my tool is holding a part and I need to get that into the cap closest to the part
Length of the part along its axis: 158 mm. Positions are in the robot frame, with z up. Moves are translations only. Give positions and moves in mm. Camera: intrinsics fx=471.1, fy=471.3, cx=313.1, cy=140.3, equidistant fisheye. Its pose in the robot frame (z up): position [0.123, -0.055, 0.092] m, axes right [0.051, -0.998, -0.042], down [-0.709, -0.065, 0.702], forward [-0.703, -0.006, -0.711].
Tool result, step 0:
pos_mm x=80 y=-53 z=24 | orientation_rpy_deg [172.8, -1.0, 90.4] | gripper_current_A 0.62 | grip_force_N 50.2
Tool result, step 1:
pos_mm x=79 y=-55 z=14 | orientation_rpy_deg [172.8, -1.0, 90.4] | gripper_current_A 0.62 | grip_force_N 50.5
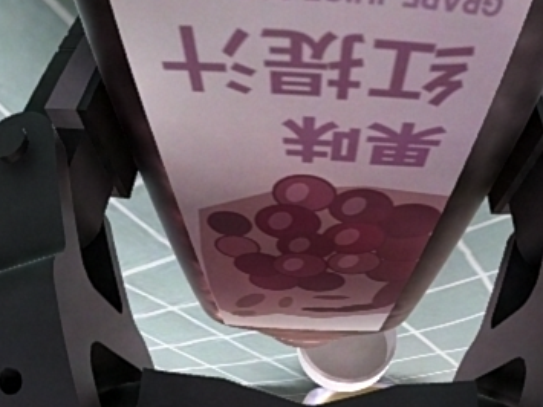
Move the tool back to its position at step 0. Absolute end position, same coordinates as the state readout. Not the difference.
x=80 y=-53 z=24
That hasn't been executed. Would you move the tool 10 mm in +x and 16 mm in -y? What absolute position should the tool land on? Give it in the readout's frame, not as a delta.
x=89 y=-71 z=14
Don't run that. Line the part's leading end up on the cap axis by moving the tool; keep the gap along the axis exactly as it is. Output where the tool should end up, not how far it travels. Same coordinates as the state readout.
x=79 y=-74 z=17
